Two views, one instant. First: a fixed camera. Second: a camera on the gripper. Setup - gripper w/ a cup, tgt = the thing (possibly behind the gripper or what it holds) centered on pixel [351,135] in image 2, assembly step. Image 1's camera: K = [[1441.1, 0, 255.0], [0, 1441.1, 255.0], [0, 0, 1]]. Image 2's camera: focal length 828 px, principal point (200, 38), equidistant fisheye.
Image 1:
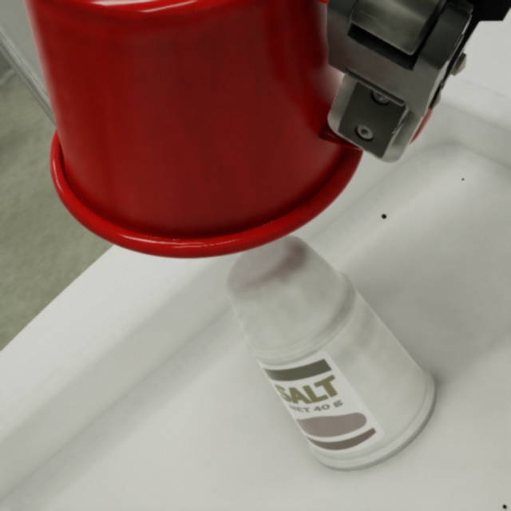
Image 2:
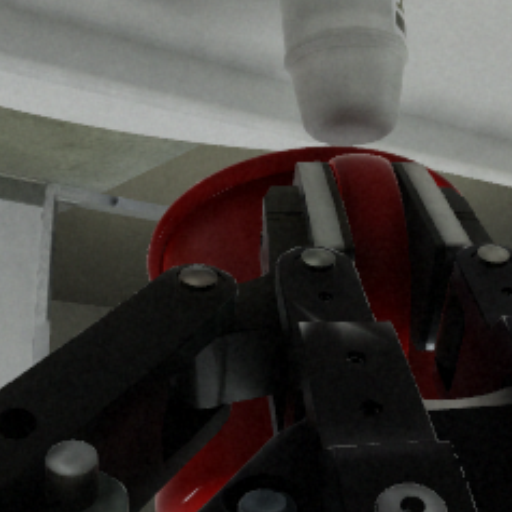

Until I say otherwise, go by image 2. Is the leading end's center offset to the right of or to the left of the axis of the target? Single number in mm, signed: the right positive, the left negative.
-12.2
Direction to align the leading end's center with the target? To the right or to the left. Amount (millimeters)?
right, 12.2 mm
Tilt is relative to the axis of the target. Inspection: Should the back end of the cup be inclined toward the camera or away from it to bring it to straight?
The back end should be inclined 27° away from the camera.
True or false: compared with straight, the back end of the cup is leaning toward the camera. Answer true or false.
true
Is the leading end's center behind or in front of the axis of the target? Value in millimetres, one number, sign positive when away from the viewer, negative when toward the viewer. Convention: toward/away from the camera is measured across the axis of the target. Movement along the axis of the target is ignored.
1.4
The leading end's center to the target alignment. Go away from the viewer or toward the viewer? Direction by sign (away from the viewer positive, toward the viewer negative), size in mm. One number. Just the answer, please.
-1.4
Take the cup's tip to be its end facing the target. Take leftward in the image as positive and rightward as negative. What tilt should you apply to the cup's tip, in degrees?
-4°
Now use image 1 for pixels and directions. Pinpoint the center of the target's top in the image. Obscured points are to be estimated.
(259, 259)
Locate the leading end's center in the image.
(208, 145)
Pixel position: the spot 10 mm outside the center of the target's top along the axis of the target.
(242, 235)
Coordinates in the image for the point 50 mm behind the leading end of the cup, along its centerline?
(184, 7)
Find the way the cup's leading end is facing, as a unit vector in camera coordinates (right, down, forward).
[0.11, 0.67, 0.74]
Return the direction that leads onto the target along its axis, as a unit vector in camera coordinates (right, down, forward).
[0.50, 0.71, 0.49]
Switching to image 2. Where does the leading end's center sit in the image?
(313, 258)
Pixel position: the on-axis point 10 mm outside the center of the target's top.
(353, 168)
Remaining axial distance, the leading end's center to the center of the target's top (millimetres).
35.2 mm
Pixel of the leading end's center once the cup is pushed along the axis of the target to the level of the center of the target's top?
(309, 139)
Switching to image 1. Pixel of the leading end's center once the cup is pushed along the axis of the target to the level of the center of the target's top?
(268, 232)
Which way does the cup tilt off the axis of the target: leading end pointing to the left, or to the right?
left
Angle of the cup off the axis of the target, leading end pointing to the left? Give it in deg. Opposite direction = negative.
18
